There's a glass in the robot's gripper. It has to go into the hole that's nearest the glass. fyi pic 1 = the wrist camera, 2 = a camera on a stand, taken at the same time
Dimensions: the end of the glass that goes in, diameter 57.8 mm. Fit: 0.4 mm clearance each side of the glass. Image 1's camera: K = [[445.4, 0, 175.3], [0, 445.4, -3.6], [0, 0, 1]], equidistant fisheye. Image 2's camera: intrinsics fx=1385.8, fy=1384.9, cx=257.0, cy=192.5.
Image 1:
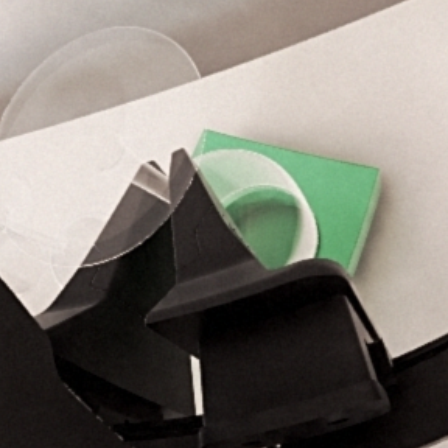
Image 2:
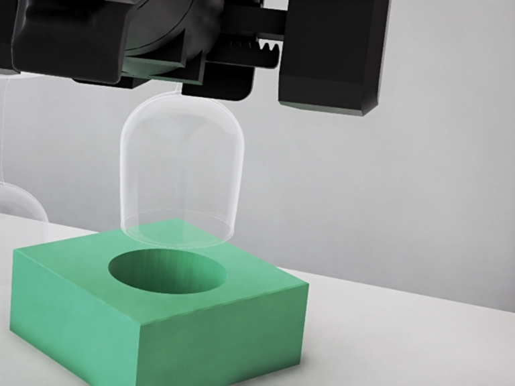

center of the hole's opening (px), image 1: (262, 243)
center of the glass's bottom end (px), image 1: (258, 241)
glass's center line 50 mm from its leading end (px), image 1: (220, 220)
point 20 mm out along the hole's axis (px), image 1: (251, 237)
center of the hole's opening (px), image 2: (168, 270)
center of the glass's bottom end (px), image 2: (177, 228)
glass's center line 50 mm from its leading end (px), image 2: (184, 129)
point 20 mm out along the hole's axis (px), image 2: (171, 232)
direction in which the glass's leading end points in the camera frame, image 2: [-0.08, 0.94, 0.32]
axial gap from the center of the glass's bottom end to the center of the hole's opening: 23.7 mm
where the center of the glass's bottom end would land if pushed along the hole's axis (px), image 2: (173, 274)
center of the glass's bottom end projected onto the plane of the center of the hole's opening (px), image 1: (271, 248)
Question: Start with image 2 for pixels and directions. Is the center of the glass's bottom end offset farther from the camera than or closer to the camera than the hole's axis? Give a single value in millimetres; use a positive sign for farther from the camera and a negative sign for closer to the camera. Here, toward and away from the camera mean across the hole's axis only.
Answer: -4.5
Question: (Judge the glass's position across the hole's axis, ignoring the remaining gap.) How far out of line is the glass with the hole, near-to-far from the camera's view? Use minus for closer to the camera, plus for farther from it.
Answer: -4.5 mm
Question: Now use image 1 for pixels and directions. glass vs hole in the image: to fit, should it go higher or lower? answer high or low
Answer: high
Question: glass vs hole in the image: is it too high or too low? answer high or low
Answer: low
